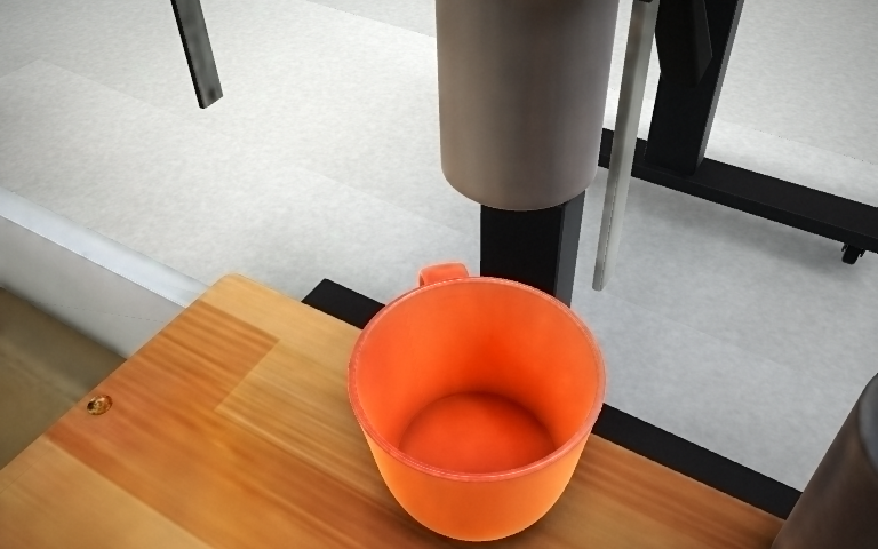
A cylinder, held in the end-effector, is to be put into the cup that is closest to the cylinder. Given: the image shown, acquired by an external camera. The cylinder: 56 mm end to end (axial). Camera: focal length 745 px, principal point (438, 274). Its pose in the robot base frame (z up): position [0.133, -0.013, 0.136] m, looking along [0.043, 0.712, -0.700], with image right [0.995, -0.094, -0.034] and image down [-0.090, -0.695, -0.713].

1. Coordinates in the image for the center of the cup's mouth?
(475, 365)

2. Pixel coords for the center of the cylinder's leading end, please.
(518, 163)

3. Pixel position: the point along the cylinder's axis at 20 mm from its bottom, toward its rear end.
(523, 62)

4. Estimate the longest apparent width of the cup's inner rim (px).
242

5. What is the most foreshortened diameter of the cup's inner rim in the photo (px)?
190

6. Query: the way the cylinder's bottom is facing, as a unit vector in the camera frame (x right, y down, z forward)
[0.04, 0.72, 0.69]

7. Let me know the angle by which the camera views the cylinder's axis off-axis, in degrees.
55

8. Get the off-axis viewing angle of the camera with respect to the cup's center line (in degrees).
39

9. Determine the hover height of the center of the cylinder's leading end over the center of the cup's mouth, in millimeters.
52.2

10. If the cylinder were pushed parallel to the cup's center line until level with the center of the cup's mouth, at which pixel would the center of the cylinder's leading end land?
(509, 348)

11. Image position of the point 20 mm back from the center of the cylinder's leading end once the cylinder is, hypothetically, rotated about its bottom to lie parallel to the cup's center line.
(523, 63)

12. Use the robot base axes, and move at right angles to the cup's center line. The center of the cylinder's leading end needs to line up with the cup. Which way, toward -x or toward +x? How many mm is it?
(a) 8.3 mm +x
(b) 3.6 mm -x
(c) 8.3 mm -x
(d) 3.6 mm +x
c

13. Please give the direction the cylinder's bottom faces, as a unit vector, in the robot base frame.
[0.00, -0.01, -1.00]

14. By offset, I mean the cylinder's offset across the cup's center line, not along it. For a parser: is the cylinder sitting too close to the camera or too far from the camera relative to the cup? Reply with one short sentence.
It is too far from the camera.

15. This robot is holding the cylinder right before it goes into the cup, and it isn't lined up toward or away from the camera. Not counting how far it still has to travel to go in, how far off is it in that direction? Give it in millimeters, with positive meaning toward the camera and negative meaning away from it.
-5.3 mm

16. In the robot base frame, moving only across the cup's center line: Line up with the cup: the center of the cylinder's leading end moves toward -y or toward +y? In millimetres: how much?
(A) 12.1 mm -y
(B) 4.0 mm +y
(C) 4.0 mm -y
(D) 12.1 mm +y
C

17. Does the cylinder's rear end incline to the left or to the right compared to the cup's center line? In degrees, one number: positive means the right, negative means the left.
0

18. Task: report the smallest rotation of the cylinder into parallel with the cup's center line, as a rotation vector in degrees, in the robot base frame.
[1, 0, 0]
